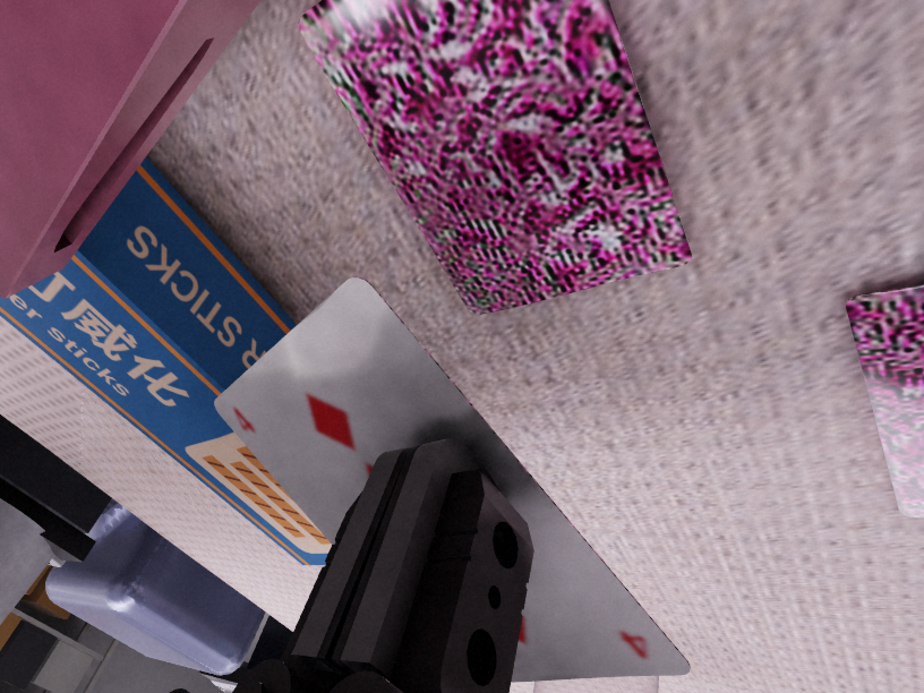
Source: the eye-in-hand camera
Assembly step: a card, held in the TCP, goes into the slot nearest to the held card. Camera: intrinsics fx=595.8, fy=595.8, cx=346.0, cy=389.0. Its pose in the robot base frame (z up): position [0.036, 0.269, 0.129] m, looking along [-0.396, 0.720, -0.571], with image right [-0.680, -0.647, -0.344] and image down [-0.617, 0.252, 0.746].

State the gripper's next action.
Tilt the card's rear end 5° left and 7° away from the camera, pivoting on its leading end. Move the card 3.1 mm left and 6.9 mm toward the camera. Then guide it straight in.
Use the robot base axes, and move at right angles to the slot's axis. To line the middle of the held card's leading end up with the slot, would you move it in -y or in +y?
-y
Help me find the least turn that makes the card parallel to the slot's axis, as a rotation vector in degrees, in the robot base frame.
[-2, -1, -8]
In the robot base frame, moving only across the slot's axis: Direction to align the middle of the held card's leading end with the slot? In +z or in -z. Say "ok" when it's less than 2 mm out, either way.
+z
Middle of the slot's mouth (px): (114, 170)
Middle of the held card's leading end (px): (269, 349)
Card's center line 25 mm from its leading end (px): (357, 450)
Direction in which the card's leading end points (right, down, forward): [-0.65, -0.75, -0.11]
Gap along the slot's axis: 38.0 mm
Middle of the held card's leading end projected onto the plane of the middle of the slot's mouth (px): (137, 168)
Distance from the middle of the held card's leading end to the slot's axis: 7.5 mm
